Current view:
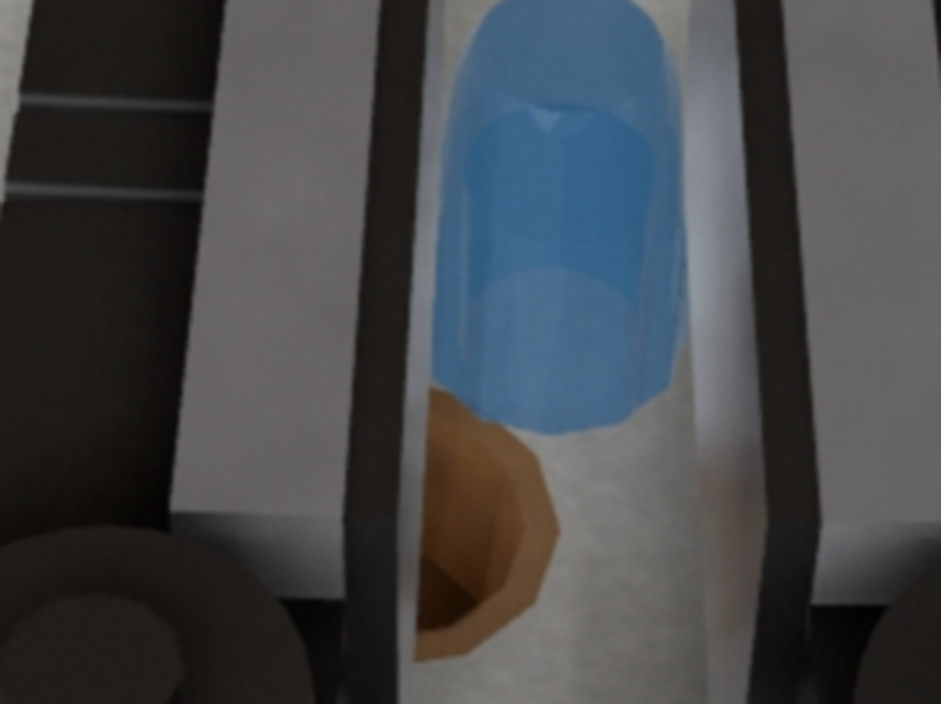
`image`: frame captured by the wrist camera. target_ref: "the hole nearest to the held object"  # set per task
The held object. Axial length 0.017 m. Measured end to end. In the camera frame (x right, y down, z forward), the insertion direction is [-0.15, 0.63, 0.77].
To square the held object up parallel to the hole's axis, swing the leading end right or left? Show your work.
Leading end at (551, 337)
10 mm back along its center line: (561, 172)
If it were straight, that would be at (581, 181)
The difference has a component of 21.0 px left
At about 25.15 px/mm, that's 21.0 / 25.15 = 0.8 mm
Its rear end leans asin(0.8 / 10) = 5° that way, so its leading end points right
Answer: Left
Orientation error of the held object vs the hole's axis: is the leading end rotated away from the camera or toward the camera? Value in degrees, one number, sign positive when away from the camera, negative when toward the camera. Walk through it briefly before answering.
Leading end at (551, 337)
10 mm back along its center line: (561, 172)
If it were straight, that would be at (581, 181)
The difference has a component of 5.6 px away from the camera
At about 18.71 px/mm, that's 5.6 / 18.71 = 0.3 mm
Its rear end leans asin(0.3 / 10) = 2° that way, so its leading end points toward the camera
Answer: -2
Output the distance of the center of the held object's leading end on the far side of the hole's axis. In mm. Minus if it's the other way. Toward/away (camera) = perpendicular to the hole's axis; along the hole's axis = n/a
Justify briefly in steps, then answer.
Leading end at (551, 337), hole at (378, 516)
Gap along the axis ≈ 6.8 mm
Pushed straight in, it lands at (533, 435)
Its miss has a component of 105.3 px away from the camera
Scale that way ≈ 18.7 px/mm
Offset = 105.3 / 18.7 = 5.6 mm
Answer: 5.6
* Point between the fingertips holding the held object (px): (570, 61)
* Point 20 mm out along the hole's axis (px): (422, 208)
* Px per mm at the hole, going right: 23.8
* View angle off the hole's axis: 36 degrees
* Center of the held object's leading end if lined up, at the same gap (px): (392, 419)
